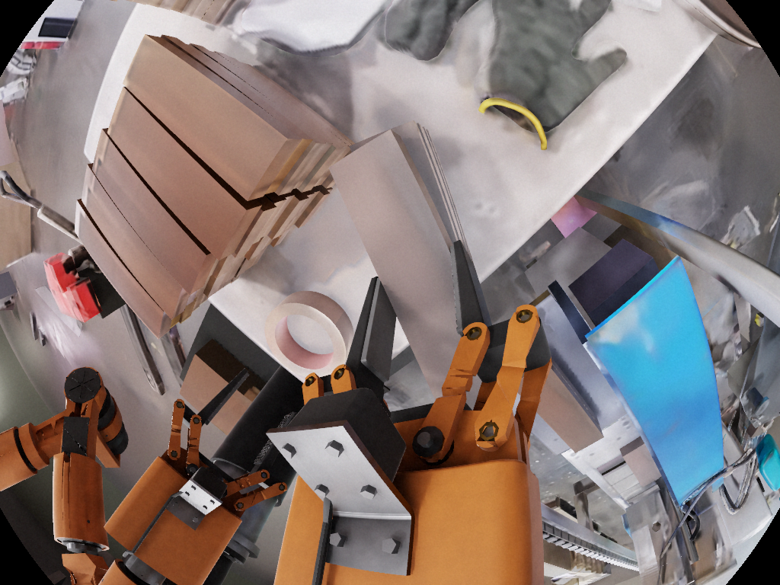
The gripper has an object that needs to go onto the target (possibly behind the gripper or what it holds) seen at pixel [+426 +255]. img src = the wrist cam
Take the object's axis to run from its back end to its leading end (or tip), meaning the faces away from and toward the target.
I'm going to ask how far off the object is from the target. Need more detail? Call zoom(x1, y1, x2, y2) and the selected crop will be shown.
zoom(190, 30, 630, 470)
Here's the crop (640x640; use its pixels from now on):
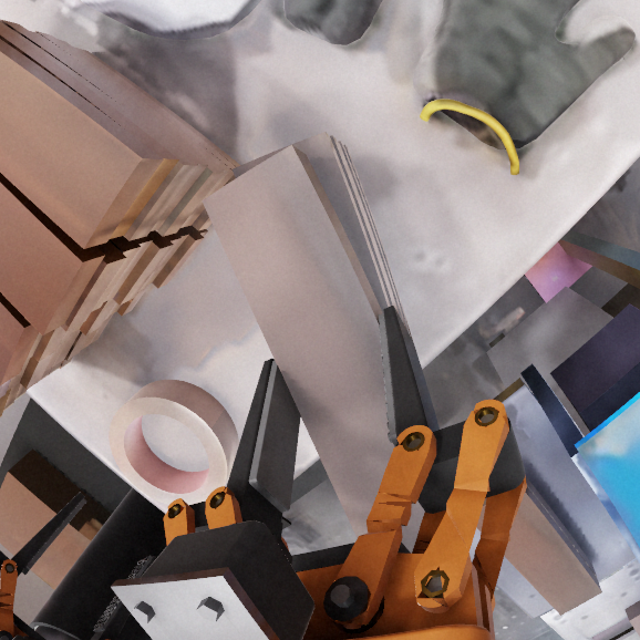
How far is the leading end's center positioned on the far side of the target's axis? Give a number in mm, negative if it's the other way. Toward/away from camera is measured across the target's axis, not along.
6.1
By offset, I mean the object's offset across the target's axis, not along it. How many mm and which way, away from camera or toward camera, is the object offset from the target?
6.1 mm away from the camera.
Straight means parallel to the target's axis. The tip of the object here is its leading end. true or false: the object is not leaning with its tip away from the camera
false
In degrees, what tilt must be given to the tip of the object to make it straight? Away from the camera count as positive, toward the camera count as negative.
-7.6°
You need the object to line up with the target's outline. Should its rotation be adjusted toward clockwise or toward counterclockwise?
It should be adjusted toward clockwise.
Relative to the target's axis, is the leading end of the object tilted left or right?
Right
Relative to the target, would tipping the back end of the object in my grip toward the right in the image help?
Yes
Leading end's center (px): (346, 360)
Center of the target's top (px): (344, 328)
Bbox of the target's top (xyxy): [231, 130, 434, 485]
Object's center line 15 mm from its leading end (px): (338, 368)
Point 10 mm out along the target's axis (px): (342, 335)
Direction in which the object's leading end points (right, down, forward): [0.35, -0.25, 0.90]
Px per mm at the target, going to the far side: 2.0
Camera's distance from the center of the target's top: 20.9 cm
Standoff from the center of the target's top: 22.3 mm
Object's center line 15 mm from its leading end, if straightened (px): (343, 375)
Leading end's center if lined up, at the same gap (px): (340, 345)
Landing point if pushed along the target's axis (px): (350, 343)
